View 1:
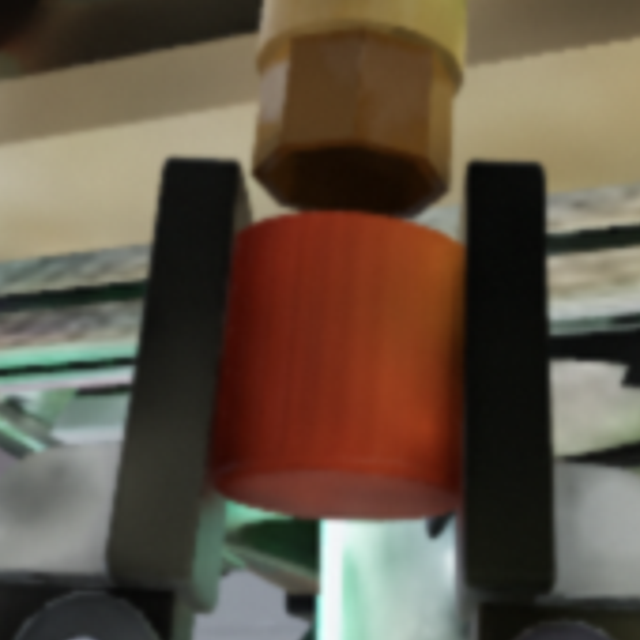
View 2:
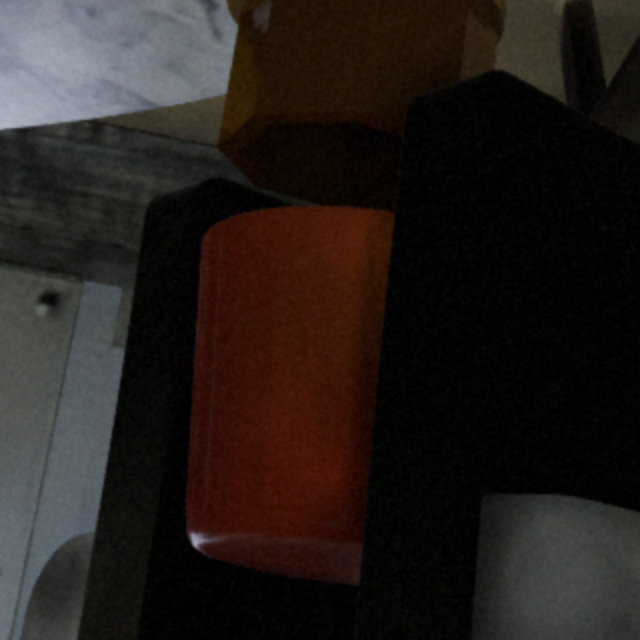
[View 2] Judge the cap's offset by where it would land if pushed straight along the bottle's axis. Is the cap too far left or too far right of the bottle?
right
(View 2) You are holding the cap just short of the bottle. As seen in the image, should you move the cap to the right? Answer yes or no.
No
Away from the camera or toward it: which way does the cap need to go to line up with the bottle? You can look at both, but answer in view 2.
toward
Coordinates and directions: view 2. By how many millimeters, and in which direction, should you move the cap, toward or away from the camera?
0.9 mm toward the camera
